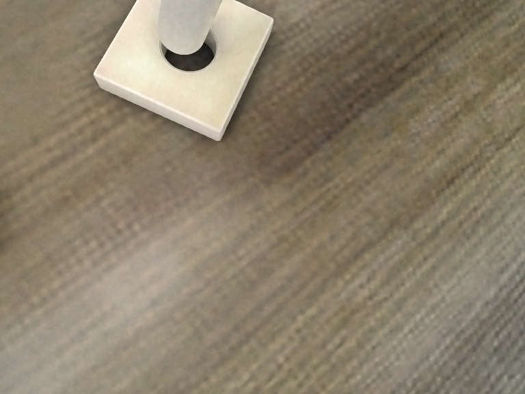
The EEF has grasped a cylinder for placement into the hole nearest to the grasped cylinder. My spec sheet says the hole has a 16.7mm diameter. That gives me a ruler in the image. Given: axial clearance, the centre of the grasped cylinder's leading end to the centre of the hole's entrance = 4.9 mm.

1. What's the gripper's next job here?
Swing the cylinder's back end 9 degrees left and 11 degrees away from the camera, pivoting on its lower end. Shift the cylinder 2.0 mm right and 2.0 mm towards the camera. Then push it straight in.
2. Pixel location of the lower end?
(181, 31)
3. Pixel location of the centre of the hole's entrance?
(189, 45)
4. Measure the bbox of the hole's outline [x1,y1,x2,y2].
[161, 21, 215, 70]
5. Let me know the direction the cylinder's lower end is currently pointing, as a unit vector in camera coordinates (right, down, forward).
[-0.31, 0.01, 0.95]
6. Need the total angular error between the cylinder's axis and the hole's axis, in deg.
14 degrees
